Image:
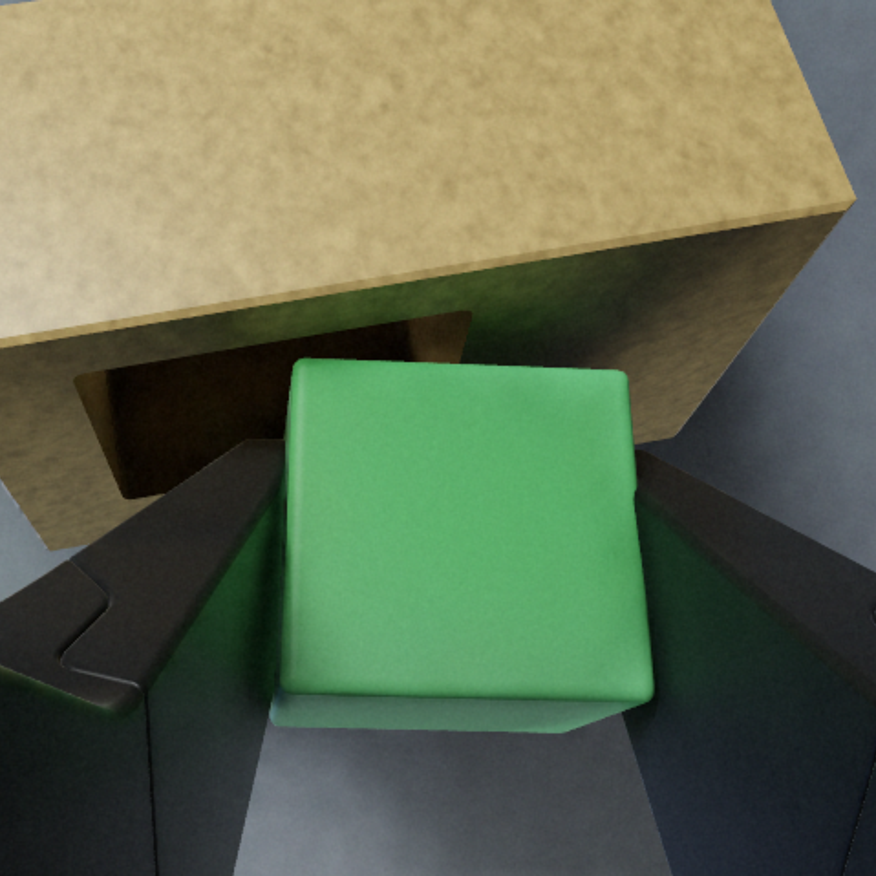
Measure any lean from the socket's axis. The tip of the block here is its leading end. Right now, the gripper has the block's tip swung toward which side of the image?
Right
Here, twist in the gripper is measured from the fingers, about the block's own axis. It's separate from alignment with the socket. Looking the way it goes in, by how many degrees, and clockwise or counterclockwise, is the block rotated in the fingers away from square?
It's rotated 5° clockwise away from square.
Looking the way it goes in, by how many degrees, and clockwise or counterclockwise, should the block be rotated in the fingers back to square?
It should be rotated 5° counterclockwise back to square.
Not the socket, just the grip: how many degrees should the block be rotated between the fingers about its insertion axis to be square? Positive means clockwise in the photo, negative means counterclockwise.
-5°
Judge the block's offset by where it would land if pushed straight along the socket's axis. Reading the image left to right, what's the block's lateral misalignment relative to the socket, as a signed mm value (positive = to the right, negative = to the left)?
+15.3 mm
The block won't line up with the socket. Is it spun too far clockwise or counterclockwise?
It's spun 3° too far clockwise.
